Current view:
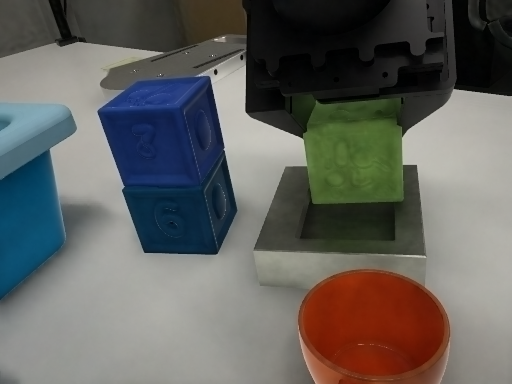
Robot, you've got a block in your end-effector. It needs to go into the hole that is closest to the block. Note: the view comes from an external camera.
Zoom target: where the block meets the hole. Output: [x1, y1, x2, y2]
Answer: [230, 10, 460, 240]
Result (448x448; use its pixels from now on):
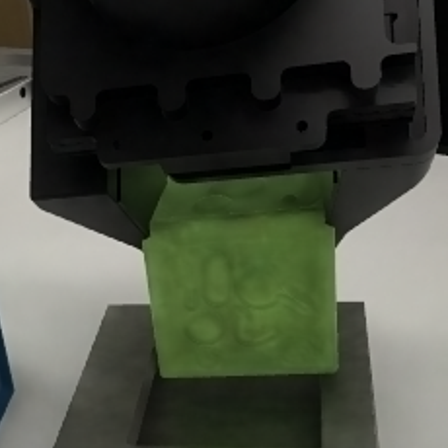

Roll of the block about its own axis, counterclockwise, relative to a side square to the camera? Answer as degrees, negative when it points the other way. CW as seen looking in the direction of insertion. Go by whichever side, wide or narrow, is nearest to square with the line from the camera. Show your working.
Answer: Across its lower end, its midline runs from (170, 335) to (335, 329)
Square to the camera, that would run from (169, 338) to (334, 326)
So it's rolled about 5° clockwise
Answer: -5

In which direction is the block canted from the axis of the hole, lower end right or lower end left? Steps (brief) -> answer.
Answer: Lower end at (250, 332)
50 mm back along its center line: (240, 192)
If it were straight, that would be at (245, 191)
The difference has a component of 5.4 px left
At about 3.35 px/mm, that's 5.4 / 3.35 = 1.6 mm
Its tail end leans asin(1.6 / 50) = 2° that way, so its lower end points right
Answer: right

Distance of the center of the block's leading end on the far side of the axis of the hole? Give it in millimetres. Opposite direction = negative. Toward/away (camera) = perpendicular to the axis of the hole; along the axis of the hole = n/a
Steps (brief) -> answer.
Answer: Lower end at (250, 332), hole at (228, 392)
Gap along the axis ≈ 4.2 mm
Pushed straight in, it lands at (251, 343)
Its miss has a component of 47.8 px away from the camera
Scale that way ≈ 1.66 px/mm
Offset = 47.8 / 1.66 = 28.8 mm
Answer: 28.8
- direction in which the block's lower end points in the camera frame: [0.18, 0.85, 0.50]
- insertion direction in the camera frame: [0.15, 0.85, 0.51]
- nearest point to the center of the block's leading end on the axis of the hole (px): (227, 381)
